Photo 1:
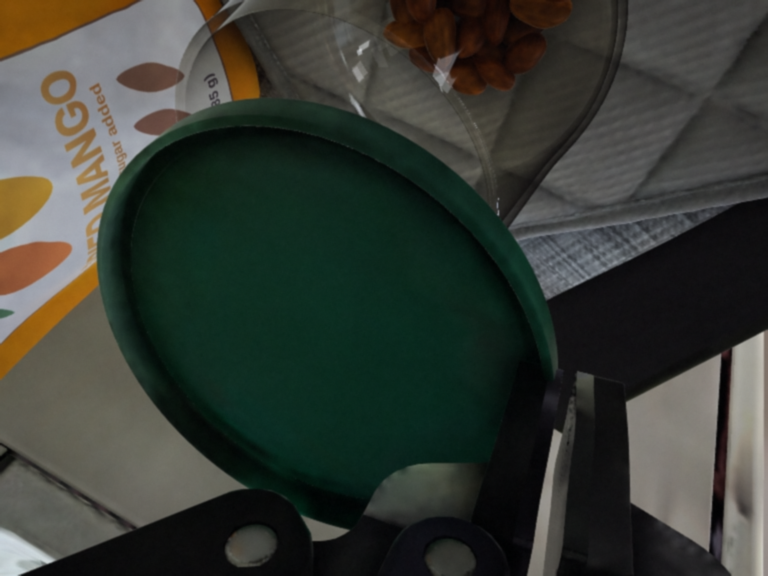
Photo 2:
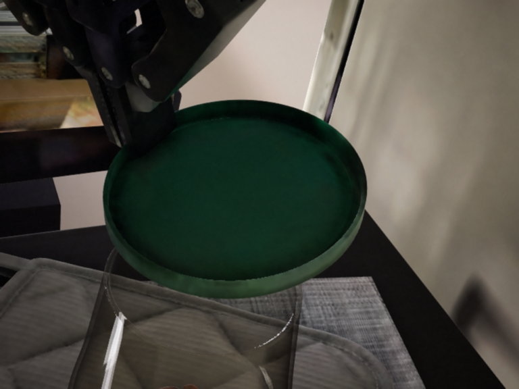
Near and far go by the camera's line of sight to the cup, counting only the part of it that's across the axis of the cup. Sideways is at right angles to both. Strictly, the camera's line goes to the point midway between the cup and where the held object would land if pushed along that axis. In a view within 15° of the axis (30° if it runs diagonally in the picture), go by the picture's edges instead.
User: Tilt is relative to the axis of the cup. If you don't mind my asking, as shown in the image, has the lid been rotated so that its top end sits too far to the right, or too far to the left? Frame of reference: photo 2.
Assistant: Its top end sits 9° too far to the left.

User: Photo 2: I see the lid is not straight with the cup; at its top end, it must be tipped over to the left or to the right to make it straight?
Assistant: It must be tipped to the right.

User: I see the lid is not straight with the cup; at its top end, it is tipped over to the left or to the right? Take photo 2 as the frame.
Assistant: It is tipped to the left.

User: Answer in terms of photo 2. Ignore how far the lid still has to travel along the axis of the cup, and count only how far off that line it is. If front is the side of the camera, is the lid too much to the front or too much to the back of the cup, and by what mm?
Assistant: Too much to the back, 19.9 mm.

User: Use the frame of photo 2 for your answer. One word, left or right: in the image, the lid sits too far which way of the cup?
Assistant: right

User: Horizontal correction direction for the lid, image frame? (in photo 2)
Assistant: left

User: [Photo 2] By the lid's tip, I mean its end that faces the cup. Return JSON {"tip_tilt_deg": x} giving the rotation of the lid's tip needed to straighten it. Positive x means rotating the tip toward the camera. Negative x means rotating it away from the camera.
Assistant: {"tip_tilt_deg": 9}
